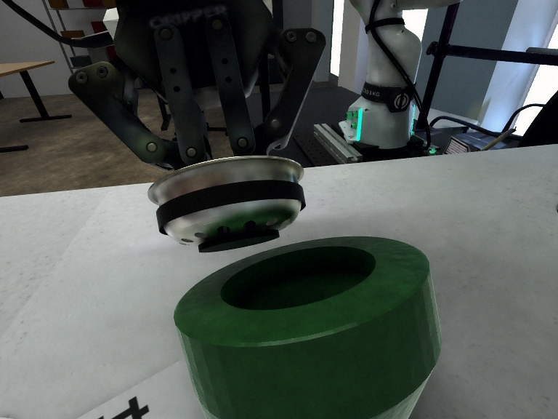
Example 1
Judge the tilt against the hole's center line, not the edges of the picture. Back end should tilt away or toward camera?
toward
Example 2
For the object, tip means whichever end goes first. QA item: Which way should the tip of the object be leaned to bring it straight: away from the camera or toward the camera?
The tip should be leaned 17° away from the camera.
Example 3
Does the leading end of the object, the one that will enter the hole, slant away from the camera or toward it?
toward
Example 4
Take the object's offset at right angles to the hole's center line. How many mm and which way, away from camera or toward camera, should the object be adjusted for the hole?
9 mm toward the camera.
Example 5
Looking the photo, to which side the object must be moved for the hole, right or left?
Right
